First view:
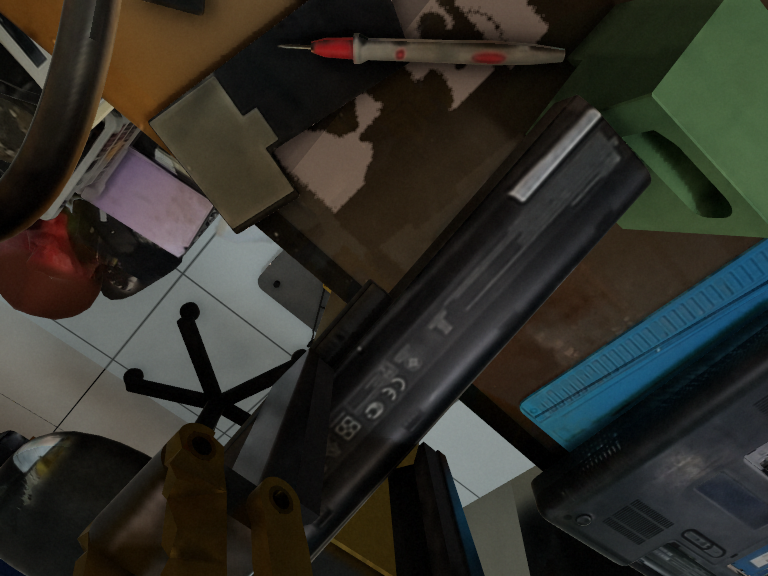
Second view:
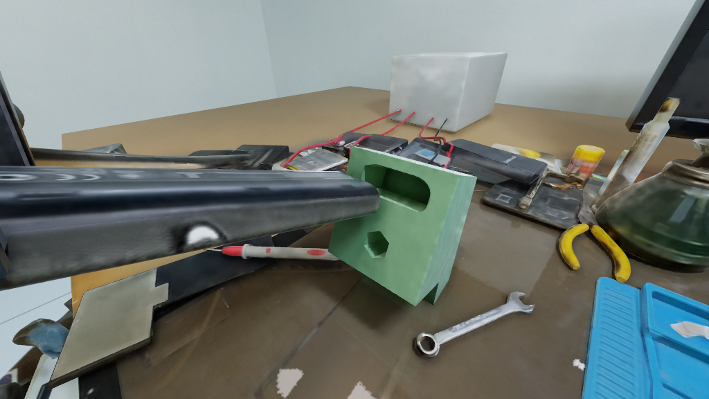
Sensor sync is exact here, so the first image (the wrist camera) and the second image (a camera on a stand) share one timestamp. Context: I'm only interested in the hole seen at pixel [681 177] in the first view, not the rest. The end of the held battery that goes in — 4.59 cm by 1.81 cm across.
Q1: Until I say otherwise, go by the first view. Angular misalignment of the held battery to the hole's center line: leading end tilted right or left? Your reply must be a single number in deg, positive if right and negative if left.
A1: 4

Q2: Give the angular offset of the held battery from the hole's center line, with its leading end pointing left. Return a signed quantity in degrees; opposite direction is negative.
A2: -4

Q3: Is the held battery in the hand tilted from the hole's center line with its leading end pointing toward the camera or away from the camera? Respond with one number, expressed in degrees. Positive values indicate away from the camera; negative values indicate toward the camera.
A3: -1

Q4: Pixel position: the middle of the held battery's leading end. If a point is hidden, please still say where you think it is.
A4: (608, 142)

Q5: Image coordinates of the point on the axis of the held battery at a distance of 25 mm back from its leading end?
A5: (562, 194)

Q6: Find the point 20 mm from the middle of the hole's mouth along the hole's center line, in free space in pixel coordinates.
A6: (646, 221)

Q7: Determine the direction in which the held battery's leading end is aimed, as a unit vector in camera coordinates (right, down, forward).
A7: [0.66, -0.75, -0.05]

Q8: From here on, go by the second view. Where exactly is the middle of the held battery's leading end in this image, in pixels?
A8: (352, 190)

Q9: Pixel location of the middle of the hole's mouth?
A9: (392, 185)

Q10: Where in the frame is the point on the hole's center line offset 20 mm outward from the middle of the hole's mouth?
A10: (375, 186)

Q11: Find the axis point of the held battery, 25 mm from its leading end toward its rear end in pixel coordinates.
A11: (324, 192)

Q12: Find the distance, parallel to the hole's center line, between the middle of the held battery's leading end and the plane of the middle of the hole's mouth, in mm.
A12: 3.6 mm

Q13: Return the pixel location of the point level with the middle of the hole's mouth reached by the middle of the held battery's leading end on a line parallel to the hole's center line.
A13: (355, 190)

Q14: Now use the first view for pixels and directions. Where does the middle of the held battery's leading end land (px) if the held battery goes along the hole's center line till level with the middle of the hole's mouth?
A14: (614, 134)

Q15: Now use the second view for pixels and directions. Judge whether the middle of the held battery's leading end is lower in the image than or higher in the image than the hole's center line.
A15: lower

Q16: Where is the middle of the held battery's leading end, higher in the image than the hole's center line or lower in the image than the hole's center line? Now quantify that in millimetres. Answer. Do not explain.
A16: 2.2 mm lower

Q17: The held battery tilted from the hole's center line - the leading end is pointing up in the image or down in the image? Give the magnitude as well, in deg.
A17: 1° up

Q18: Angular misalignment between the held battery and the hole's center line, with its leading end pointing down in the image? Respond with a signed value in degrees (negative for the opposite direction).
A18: -1
